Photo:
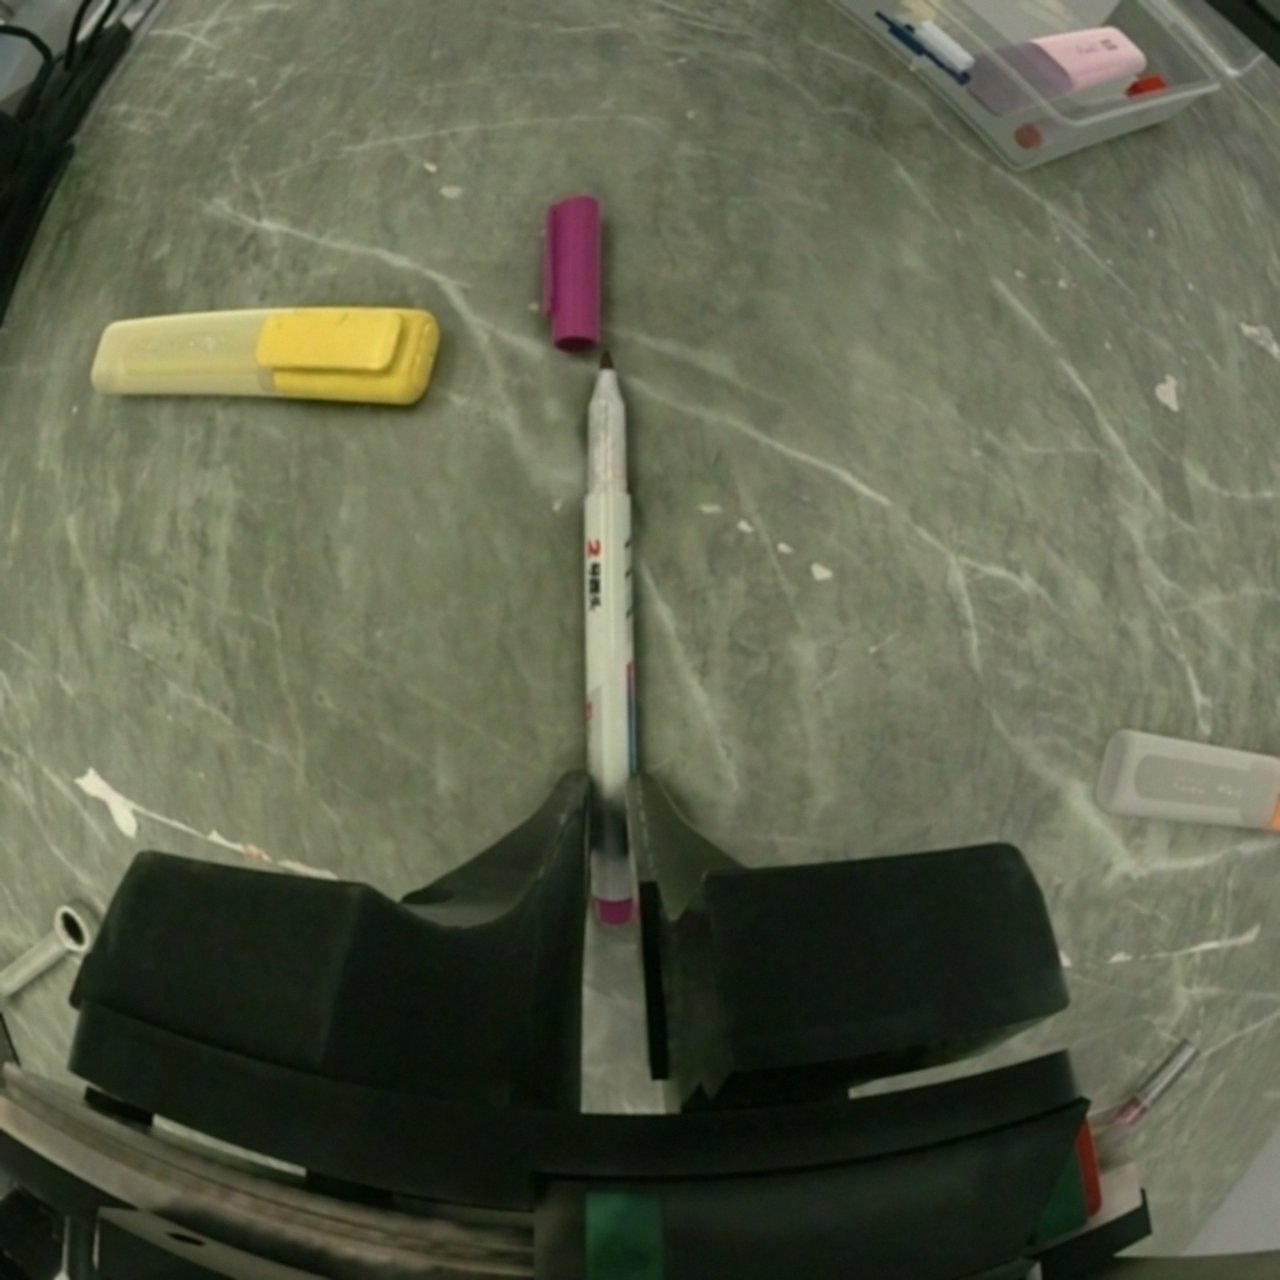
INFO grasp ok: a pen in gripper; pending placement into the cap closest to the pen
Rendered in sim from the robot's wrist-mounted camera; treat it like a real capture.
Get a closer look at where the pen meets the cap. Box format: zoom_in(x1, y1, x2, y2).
zoom_in(490, 290, 670, 470)
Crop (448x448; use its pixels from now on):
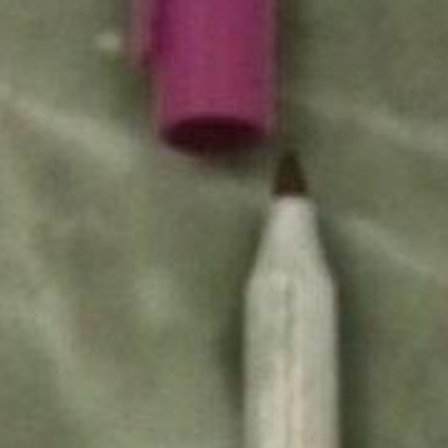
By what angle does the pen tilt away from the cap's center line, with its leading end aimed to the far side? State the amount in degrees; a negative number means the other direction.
0
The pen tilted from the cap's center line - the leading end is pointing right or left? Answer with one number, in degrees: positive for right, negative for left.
1
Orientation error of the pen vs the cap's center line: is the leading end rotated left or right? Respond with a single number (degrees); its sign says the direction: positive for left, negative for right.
-1
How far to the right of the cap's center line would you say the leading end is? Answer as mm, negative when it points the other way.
7.2
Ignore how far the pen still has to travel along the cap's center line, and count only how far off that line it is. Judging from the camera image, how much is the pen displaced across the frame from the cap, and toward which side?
7.2 mm toward the right
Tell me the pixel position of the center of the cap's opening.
x=213, y=136
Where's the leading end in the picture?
x=290, y=151
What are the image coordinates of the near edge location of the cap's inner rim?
x=212, y=116
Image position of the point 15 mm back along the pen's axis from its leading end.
x=290, y=299
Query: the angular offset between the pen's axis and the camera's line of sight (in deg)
67
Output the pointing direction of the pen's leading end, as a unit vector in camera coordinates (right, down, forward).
[-0.01, -1.00, -0.06]
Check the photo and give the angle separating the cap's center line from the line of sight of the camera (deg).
66
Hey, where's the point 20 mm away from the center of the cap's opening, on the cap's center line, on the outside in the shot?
x=214, y=334
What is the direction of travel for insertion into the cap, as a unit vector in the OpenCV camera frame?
[-0.03, -1.00, -0.05]
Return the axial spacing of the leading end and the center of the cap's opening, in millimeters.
1.9
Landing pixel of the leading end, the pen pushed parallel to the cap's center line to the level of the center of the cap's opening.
x=289, y=133
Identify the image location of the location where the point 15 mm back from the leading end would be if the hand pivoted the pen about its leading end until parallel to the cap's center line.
x=292, y=299
